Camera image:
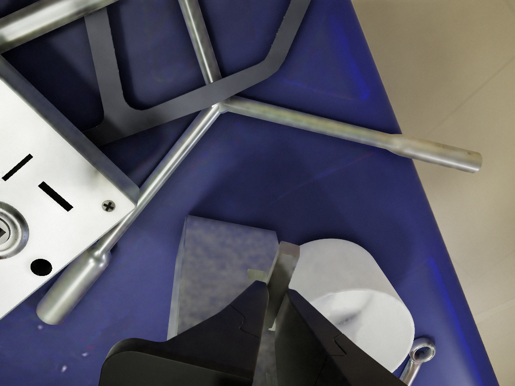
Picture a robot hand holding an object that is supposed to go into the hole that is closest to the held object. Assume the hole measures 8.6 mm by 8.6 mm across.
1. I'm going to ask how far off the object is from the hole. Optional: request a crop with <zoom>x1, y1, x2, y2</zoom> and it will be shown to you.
<zoom>210, 250, 340, 380</zoom>
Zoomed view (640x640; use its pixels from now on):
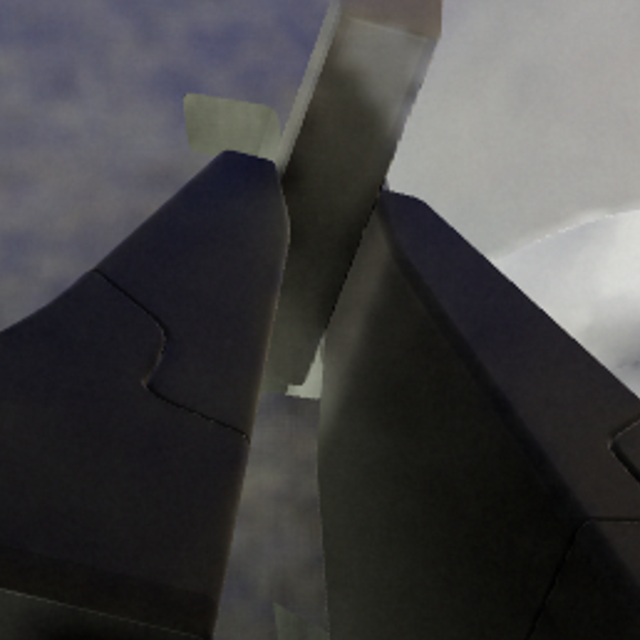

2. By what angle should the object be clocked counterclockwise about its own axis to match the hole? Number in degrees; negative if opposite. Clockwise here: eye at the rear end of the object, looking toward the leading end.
+11

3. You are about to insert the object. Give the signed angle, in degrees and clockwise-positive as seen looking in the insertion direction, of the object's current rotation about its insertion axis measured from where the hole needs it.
+11°

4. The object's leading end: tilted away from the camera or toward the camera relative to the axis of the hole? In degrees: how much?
away, 4 degrees

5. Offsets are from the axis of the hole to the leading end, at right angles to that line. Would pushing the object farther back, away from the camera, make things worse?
No

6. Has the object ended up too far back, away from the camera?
No

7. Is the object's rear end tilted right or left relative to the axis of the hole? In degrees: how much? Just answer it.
right, 1 degree

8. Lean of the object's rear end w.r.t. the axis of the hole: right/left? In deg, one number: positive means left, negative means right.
-1

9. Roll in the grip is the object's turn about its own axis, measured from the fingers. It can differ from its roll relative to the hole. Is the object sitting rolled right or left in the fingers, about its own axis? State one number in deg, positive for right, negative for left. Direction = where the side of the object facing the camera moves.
-3

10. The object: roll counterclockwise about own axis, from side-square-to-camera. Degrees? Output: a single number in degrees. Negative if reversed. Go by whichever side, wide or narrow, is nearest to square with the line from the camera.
+9
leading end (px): (262, 344)
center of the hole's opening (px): (266, 352)
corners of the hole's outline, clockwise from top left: (207, 306), (314, 322), (328, 400), (216, 384)
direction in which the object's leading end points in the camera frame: [-0.26, 0.84, 0.48]
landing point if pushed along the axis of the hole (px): (249, 383)
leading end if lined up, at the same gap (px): (280, 314)
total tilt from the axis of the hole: 4 degrees
